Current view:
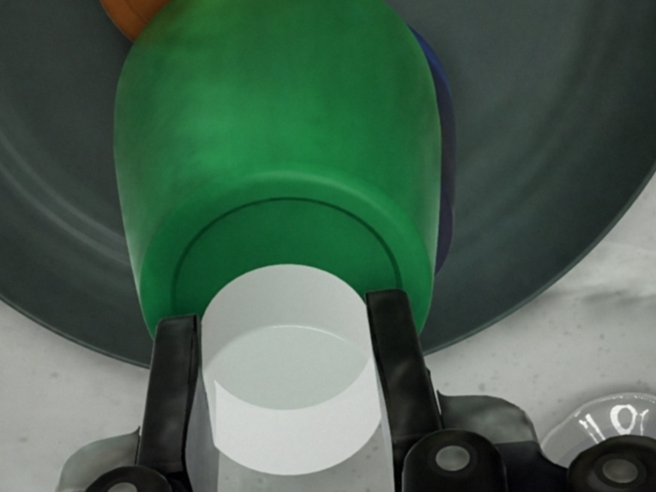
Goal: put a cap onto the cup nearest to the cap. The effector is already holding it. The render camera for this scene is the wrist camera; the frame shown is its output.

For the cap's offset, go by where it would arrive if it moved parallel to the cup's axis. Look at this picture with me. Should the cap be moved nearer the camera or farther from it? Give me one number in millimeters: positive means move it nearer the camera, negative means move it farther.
+3 mm

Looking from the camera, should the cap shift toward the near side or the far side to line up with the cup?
Near side

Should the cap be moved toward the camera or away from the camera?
toward the camera
